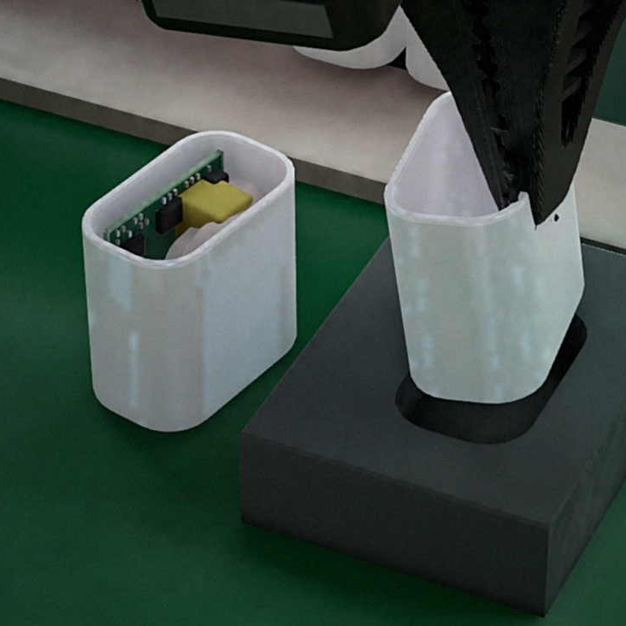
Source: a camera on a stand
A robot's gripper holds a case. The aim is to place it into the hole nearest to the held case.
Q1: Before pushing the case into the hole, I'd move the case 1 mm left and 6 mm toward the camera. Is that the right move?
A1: Not yet. Tilt the case's rear end 8° right, pivoting on its bottom. Turn it 7° clockwise, as seen from its rear end. Then make that move, and guide it straight in.

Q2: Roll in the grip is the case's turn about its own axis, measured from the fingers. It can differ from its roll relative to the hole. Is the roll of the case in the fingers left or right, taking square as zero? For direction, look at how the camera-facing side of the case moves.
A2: Right
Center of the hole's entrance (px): (492,365)
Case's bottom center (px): (498,331)
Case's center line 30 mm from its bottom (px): (482,203)
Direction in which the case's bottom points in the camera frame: [0.13, 0.80, 0.59]
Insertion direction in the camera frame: [0.00, 0.78, 0.63]
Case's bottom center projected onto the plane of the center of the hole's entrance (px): (498,346)
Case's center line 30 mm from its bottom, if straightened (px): (503,206)
